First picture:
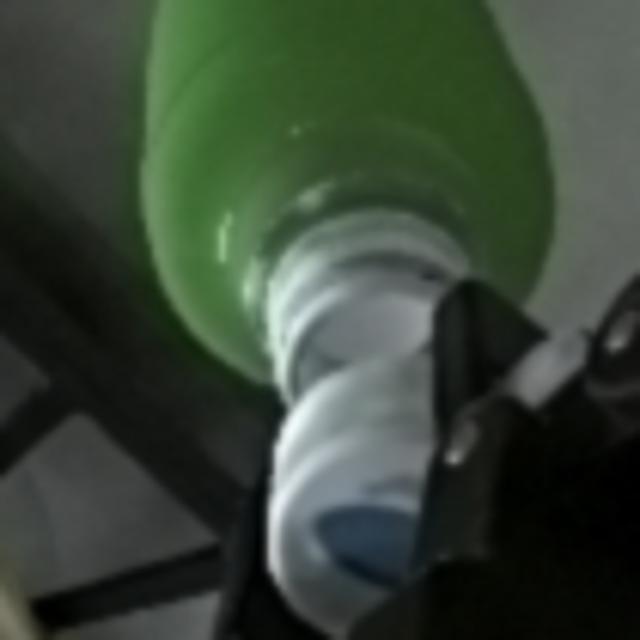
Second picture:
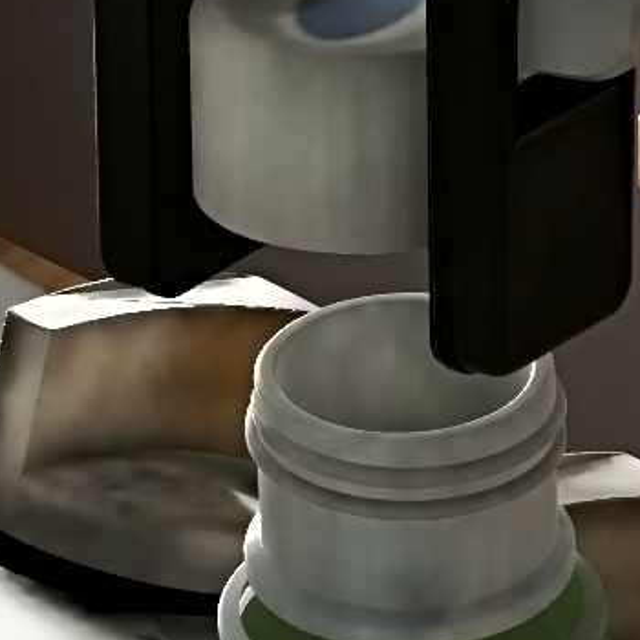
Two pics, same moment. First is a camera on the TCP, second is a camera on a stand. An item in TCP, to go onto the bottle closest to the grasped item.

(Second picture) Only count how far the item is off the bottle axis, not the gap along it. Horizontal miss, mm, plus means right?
-2.4 mm
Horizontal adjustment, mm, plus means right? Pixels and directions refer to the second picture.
2.4 mm
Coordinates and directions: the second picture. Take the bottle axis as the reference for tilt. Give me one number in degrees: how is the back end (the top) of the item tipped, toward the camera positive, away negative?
-7°
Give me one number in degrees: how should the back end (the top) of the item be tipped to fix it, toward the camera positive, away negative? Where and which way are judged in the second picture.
+7°
